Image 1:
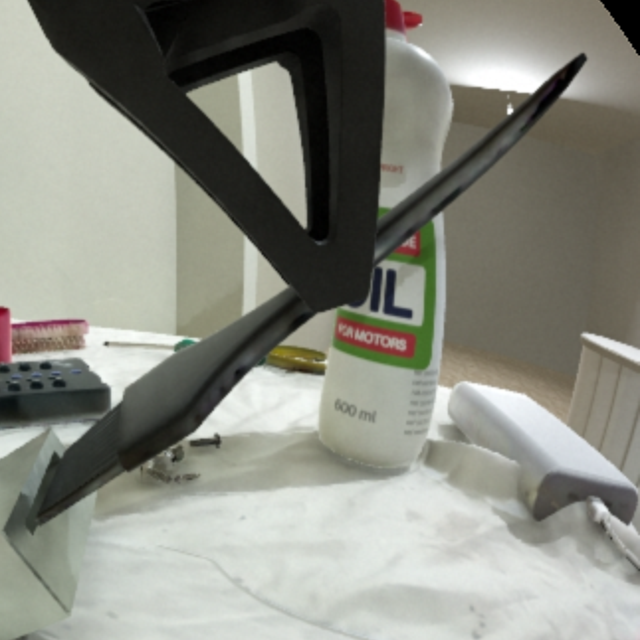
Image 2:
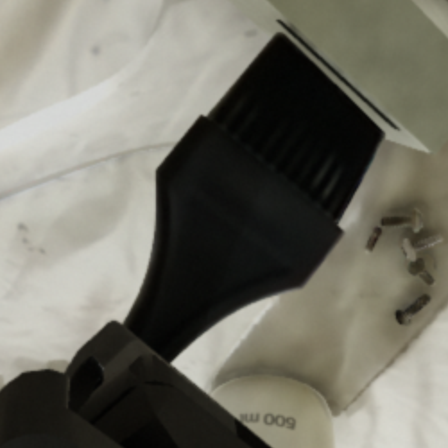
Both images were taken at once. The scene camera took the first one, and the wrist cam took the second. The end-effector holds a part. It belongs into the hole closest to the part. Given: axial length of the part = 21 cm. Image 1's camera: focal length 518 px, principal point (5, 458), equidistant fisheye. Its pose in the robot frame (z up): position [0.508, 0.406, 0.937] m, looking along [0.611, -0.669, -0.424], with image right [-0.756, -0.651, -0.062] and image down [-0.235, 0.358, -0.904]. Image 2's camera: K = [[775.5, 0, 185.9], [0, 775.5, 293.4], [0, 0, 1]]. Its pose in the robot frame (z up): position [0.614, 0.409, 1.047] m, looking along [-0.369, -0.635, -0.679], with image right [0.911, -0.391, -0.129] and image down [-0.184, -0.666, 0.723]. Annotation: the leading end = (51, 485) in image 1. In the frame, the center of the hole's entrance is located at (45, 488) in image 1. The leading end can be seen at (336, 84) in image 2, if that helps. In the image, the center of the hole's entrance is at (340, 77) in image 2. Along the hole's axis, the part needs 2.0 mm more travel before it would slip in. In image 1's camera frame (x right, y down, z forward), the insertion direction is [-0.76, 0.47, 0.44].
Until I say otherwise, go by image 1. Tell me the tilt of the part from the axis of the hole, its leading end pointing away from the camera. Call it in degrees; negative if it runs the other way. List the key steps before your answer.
If it were straight, the part would be seen about 67° from end-on
It's seen about 63° from end-on
Its back end leans 67 - 63 = 4° closer to the camera, so its leading end points farther from the camera
=> 4

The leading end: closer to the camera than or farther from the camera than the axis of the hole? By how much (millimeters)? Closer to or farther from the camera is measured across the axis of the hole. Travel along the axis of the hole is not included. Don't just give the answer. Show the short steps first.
Image 1: leading end at (51, 485), hole at (45, 488)
Image 2: leading end at (336, 84), hole at (340, 77)
Let g be the gap along the axis, d the offset away from image 1's camera, and s the offset downward in image 1
s ≈ 0.1 mm
In image 1 it looks 1.9 mm out along the axis: 0.91 g + 0.41 d = 1.9
In image 2 it looks 0.1 mm across the axis (right is positive): 0.74 d - 0.68 s = 0.1
Solving: g = 2.0 mm, d = 0.2 mm
=> farther, 0.2 mm

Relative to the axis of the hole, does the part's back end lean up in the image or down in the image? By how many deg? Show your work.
Leading end at (51, 485)
50 mm back along its center line: (197, 378)
If it were straight, that would be at (209, 393)
The difference has a component of 18.7 px up in the image
At about 4.02 px/mm, that's 18.7 / 4.02 = 4.7 mm
Its back end leans asin(4.7 / 50) = 5° that way, so its leading end points down in the image
=> up, 5°
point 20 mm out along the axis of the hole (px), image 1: (105, 454)
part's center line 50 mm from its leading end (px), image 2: (220, 241)
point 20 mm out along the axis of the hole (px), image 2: (292, 141)
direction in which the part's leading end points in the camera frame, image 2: [0.59, -0.81, 0.00]
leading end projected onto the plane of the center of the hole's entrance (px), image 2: (340, 77)
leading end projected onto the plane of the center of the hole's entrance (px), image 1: (46, 488)

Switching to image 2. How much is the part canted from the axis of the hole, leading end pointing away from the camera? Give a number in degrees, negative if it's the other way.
7

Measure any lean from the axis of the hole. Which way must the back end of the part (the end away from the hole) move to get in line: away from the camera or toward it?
Away from the camera
